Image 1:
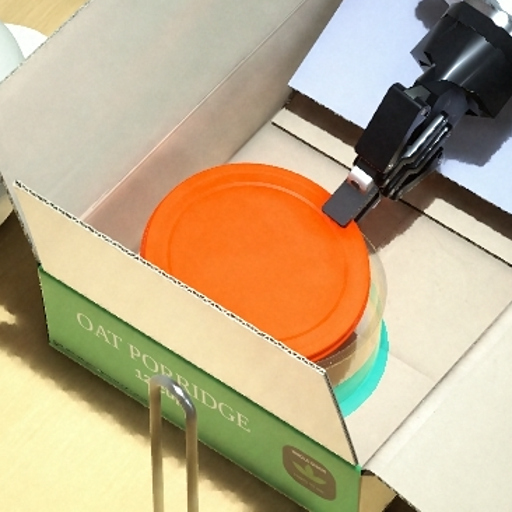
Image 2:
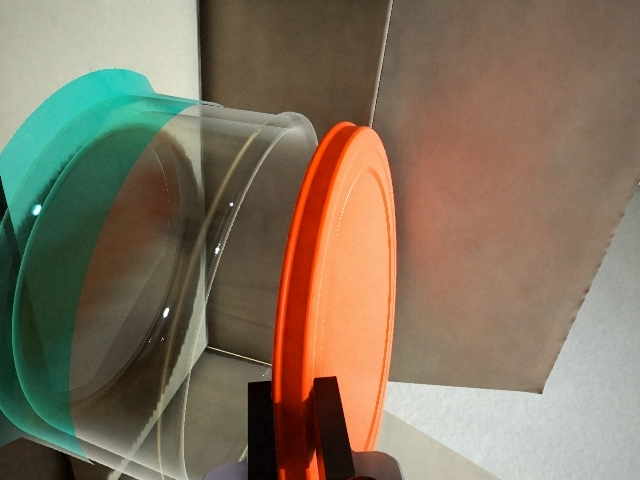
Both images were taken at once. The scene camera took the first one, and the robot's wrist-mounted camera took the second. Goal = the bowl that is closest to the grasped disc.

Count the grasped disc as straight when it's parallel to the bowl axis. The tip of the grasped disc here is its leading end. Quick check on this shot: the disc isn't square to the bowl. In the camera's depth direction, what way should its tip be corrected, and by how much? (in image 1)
Toward the camera, 7°

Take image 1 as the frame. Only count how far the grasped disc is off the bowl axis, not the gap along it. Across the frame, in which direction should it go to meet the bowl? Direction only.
right

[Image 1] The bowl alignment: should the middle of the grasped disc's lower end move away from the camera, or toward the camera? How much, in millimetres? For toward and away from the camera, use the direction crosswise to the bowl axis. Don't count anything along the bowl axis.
6.0 mm away

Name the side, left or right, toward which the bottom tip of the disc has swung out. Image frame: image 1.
left

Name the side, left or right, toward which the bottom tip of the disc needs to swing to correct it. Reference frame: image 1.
right
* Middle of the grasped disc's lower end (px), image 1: (255, 267)
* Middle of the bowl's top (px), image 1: (279, 285)
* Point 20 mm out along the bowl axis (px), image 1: (279, 267)
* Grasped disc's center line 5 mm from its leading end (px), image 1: (256, 263)
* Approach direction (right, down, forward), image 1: [0.02, 0.61, 0.80]
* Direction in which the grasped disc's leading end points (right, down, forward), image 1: [-0.16, 0.49, 0.86]
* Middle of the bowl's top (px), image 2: (267, 305)
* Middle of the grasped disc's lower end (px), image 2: (342, 319)
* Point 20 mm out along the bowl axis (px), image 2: (316, 319)
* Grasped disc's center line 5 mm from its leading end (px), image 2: (354, 320)
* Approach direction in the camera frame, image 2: [-0.96, -0.23, 0.16]
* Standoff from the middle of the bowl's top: 28.4 mm
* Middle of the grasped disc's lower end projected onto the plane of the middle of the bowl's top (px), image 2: (277, 302)
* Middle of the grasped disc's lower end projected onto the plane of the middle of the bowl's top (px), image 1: (255, 292)

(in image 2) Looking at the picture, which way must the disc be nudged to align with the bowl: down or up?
Down

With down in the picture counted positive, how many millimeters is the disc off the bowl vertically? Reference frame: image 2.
-2.5 mm

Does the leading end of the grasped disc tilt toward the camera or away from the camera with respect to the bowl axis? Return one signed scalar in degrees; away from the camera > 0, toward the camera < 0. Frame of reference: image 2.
+9
